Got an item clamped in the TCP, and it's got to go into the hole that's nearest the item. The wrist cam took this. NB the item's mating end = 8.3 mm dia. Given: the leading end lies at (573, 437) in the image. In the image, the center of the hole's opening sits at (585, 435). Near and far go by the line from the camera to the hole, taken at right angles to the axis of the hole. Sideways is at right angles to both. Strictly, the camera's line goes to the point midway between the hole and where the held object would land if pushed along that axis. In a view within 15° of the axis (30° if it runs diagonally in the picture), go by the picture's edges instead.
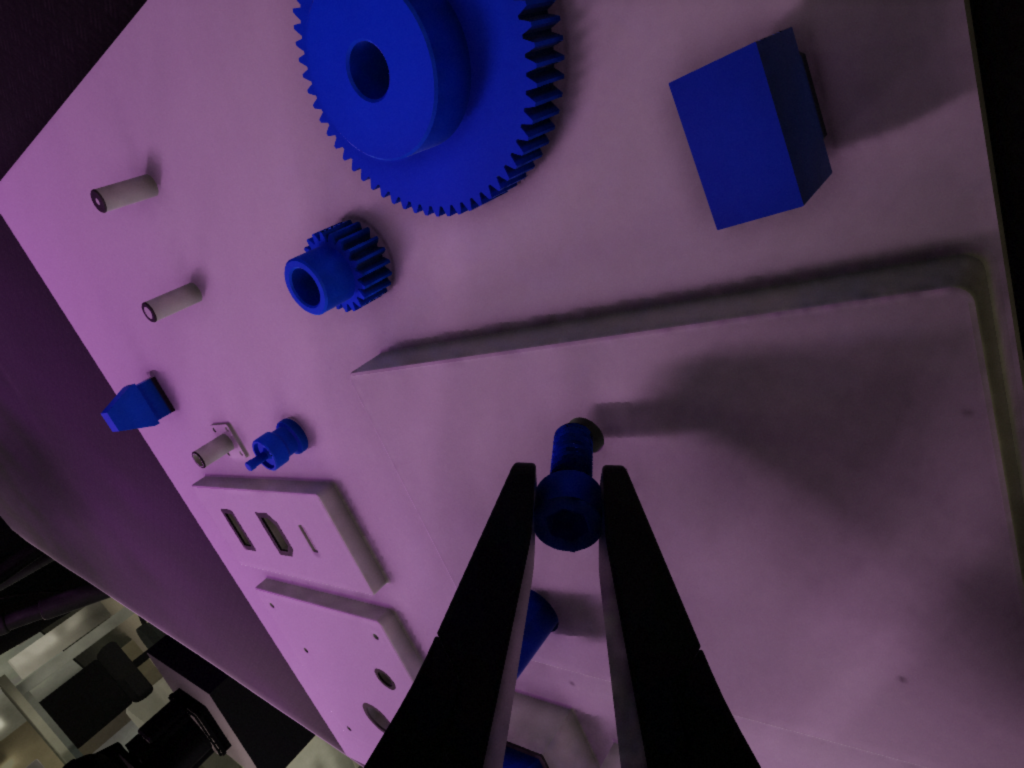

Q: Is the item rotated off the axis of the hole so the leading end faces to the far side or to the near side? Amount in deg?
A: Far side, 19°
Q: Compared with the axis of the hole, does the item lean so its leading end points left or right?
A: Left
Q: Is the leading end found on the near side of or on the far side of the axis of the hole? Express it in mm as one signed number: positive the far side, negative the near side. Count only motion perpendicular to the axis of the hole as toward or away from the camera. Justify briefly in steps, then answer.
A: Leading end at (573, 437), hole at (585, 435)
Gap along the axis ≈ 5.7 mm
Pushed straight in, it lands at (586, 423)
Its miss has a component of 9.3 px to the near side
Scale that way ≈ 3.14 px/mm
Offset = 9.3 / 3.14 = 3.0 mm
=> -3.0
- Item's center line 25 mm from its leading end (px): (566, 514)
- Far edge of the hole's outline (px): (575, 445)
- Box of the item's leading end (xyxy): [554, 421, 592, 453]
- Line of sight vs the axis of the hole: 46°
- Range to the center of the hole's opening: 15.1 cm
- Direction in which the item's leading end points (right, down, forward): [0.13, -0.49, 0.86]
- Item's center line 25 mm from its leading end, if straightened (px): (506, 508)
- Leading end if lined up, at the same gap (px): (572, 449)
